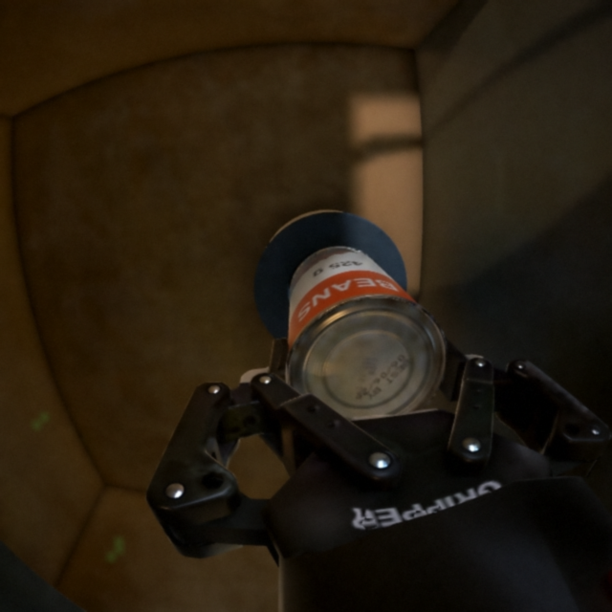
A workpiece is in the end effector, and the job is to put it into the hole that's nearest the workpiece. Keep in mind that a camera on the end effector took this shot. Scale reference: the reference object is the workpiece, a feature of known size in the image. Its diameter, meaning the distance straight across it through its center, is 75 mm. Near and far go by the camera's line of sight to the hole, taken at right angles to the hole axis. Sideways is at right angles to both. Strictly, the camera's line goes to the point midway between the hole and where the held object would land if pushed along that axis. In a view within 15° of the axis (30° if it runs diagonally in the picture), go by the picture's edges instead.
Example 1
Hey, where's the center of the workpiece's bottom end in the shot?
(338, 294)
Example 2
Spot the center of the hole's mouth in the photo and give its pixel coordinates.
(332, 291)
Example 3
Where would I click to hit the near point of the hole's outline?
(315, 250)
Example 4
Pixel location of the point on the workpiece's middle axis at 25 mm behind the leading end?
(343, 306)
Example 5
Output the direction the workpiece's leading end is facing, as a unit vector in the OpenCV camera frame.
[-0.03, -0.35, 0.94]
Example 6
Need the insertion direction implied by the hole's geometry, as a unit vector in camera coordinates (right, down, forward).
[-0.03, -0.33, 0.95]
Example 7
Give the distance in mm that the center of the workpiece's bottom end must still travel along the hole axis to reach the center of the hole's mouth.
Hard to tell at this size: roughly 9 to 37 mm. A closer look would help.
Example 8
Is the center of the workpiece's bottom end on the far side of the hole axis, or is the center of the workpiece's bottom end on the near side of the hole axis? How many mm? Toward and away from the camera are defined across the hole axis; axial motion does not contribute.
near side, 4.1 mm
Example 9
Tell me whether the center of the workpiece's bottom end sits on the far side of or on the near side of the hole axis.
near side
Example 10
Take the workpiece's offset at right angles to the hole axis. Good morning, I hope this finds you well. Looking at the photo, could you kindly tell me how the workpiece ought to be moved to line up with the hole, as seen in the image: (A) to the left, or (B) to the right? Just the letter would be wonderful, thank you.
A
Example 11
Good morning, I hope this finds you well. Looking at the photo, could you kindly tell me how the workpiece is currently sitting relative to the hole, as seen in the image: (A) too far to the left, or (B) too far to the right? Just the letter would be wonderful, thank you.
B
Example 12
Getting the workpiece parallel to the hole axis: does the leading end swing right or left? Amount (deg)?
left, 1°
